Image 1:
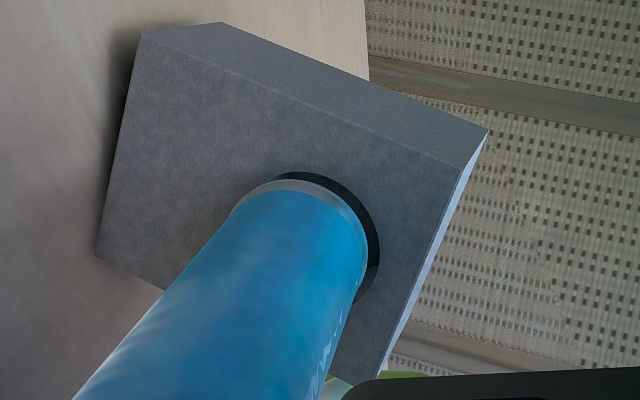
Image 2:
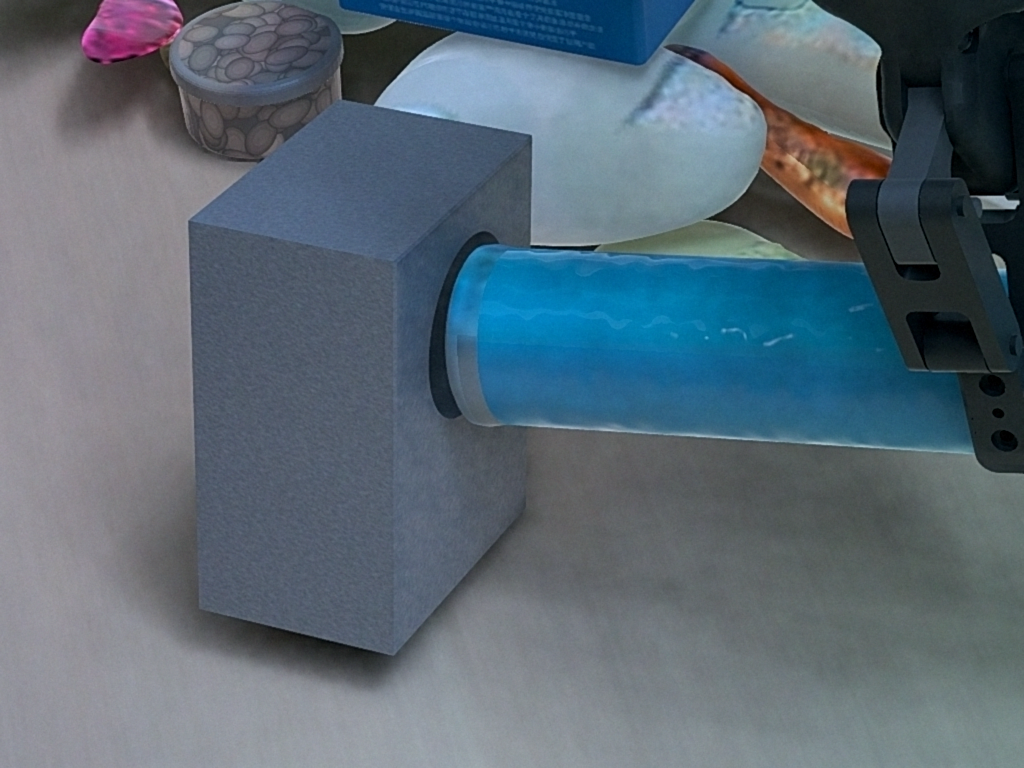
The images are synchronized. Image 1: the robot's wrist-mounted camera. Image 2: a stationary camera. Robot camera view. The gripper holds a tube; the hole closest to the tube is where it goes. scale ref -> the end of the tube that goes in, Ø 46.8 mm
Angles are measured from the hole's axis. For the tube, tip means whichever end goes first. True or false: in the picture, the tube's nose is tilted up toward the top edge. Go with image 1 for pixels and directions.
True
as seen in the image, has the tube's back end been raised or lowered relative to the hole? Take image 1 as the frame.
it's been lowered.
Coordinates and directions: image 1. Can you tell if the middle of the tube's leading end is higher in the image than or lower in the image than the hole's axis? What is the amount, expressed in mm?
higher, 0.6 mm
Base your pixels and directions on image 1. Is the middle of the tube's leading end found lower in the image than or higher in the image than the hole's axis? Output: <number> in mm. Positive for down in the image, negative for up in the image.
-0.6
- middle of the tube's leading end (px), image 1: [297, 245]
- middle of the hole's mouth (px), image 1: [306, 245]
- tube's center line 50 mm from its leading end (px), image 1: [250, 327]
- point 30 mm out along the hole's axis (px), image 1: [269, 280]
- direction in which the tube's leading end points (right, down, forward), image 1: [0.21, -0.36, 0.91]
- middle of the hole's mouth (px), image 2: [468, 325]
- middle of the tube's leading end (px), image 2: [478, 334]
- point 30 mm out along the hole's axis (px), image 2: [576, 347]
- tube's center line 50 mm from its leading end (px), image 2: [660, 344]
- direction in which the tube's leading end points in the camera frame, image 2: [-0.92, -0.05, 0.39]
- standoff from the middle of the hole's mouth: 2.9 mm
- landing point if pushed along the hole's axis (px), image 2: [468, 332]
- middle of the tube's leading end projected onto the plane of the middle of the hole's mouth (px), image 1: [300, 242]
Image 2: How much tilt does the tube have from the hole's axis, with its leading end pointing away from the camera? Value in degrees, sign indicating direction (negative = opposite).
+3
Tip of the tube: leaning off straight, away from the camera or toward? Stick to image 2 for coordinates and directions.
Away
